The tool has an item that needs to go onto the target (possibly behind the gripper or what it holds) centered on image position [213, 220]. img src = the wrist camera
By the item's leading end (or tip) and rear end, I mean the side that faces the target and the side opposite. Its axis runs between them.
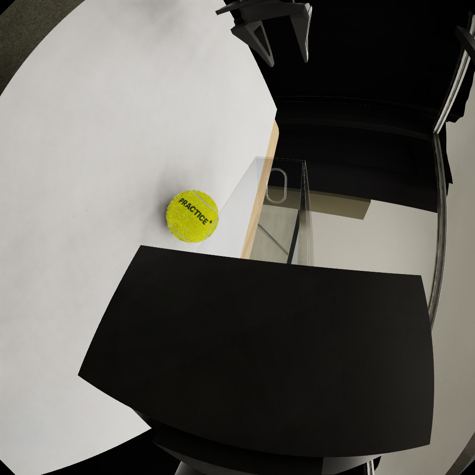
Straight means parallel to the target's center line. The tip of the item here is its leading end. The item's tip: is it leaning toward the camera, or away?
toward
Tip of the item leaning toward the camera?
Yes
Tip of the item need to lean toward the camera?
No
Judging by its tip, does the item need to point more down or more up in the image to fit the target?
up
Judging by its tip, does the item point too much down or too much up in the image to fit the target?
down
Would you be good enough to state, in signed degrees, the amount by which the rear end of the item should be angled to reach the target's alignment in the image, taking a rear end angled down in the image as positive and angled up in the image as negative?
+5.3°
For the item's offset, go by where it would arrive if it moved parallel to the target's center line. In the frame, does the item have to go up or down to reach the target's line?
It has to go up in the frame.
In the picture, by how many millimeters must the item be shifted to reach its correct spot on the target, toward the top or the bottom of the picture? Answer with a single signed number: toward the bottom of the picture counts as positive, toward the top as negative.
-2.4 mm
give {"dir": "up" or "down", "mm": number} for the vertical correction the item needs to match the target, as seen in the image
{"dir": "up", "mm": 2.4}
